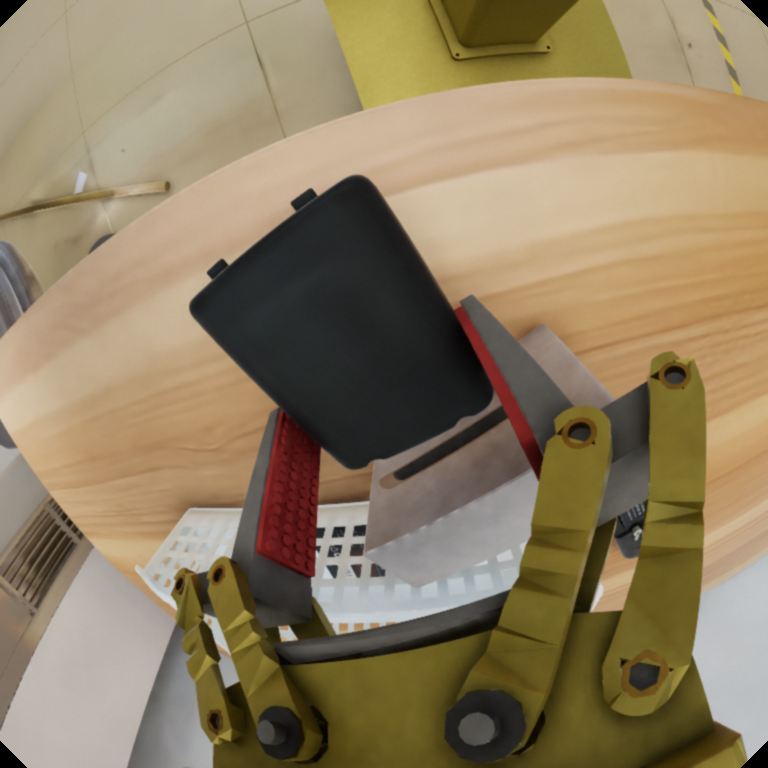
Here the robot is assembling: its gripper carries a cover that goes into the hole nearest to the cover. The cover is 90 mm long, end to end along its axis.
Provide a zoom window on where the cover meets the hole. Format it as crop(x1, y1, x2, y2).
crop(110, 150, 580, 620)
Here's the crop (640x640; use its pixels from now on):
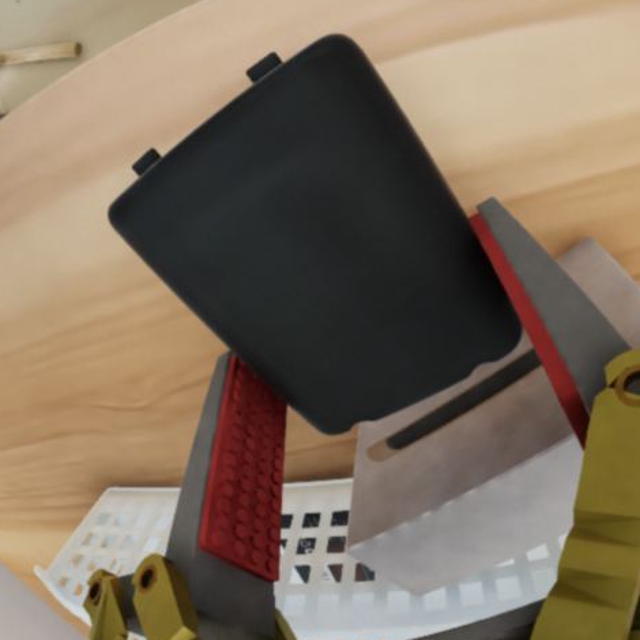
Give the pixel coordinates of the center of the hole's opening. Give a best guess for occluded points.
(476, 395)
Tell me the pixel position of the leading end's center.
(422, 395)
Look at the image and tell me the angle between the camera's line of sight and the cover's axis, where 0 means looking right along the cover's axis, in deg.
49 degrees
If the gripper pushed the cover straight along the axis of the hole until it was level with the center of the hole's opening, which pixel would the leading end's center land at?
(453, 426)
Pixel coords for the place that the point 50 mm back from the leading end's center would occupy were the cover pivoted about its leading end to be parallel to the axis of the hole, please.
(292, 262)
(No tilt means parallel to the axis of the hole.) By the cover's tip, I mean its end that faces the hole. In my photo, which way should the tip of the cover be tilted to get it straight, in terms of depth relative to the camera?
Toward the camera
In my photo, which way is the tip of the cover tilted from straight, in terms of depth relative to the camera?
Away from the camera
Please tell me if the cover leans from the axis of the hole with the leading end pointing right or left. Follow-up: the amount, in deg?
Left, 4 degrees
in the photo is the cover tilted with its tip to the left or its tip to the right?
left
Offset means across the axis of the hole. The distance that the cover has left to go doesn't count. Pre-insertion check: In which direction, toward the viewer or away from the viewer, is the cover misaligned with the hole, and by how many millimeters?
Toward the viewer, 3 mm
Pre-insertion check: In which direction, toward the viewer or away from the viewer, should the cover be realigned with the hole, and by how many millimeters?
Away from the viewer, 3 mm
